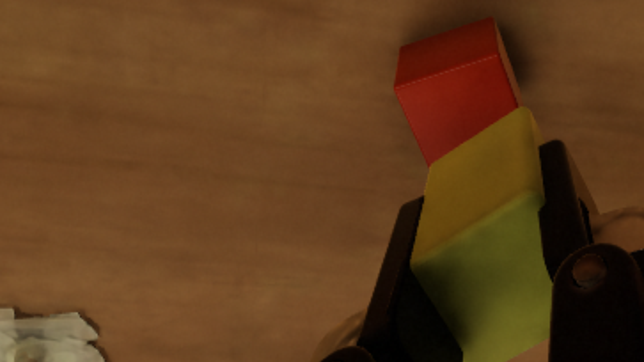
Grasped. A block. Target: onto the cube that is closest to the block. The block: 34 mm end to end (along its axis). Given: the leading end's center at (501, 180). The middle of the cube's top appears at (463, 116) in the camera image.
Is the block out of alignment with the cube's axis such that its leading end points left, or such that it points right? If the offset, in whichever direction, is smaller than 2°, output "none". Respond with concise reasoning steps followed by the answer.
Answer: Leading end at (501, 180)
30 mm back along its center line: (503, 273)
If it were straight, that would be at (517, 284)
The difference has a component of 13.3 px left
At about 5.27 px/mm, that's 13.3 / 5.27 = 2.5 mm
Its rear end leans asin(2.5 / 30) = 5° that way, so its leading end points right
So: right

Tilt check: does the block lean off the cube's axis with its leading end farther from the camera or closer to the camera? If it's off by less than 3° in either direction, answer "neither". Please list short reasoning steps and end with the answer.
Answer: If it were straight, the block would be seen about 39° from end-on
It's seen about 33° from end-on
Its rear end leans 39 - 33 = 6° closer to the camera, so its leading end points farther from the camera
So: farther
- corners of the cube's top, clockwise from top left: (390, 88), (498, 51), (532, 141), (430, 175)
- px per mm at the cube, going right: 3.4
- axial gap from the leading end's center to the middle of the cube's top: 30.8 mm
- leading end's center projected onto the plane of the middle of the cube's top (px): (491, 112)
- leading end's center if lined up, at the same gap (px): (467, 184)
